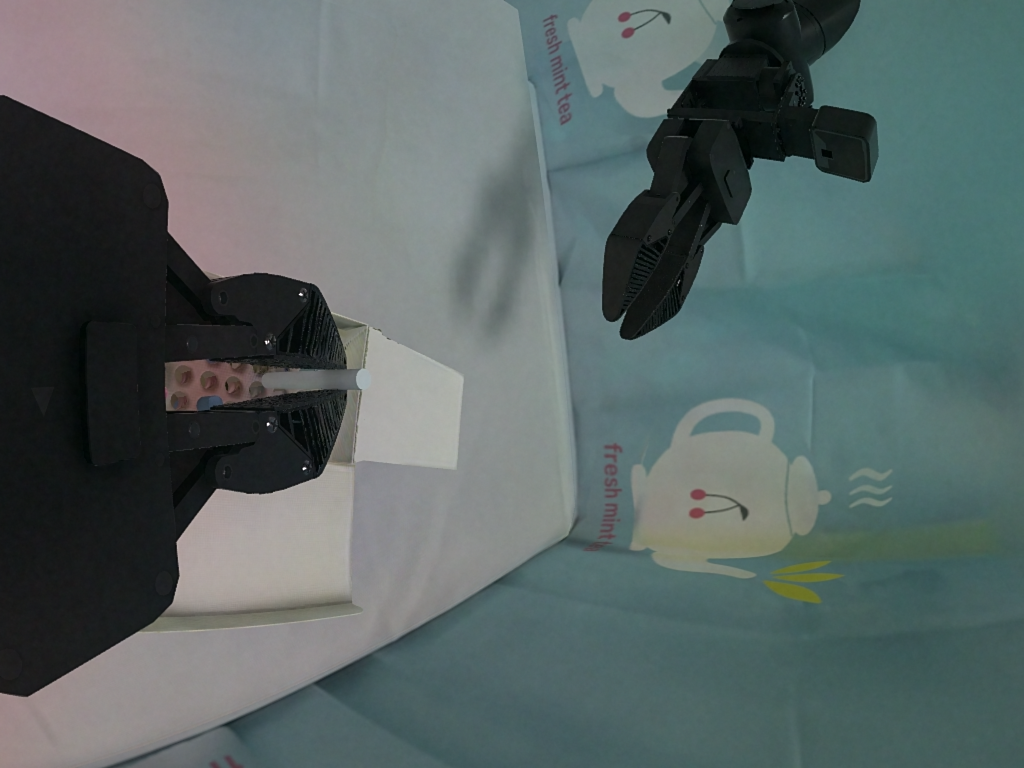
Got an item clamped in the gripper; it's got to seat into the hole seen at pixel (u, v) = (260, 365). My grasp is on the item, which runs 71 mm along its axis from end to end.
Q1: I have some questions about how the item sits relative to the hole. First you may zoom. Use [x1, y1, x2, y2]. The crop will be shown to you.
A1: [220, 320, 320, 420]
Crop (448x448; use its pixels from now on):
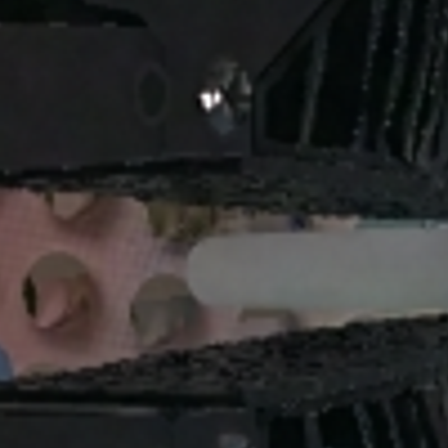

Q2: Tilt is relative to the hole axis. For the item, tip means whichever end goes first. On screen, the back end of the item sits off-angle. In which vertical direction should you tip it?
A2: Up

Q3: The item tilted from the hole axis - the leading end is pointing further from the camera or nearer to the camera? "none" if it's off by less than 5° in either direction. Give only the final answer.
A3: nearer
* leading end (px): [212, 271]
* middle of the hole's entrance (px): [180, 205]
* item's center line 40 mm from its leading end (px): [429, 268]
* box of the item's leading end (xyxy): [183, 235, 240, 306]
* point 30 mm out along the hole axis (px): [292, 180]
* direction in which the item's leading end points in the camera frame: [-0.89, 0.00, 0.46]
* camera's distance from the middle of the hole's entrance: 25.5 cm
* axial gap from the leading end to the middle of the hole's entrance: 7 mm
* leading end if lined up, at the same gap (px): [204, 200]
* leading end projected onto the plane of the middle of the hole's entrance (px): [188, 275]
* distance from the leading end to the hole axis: 8 mm
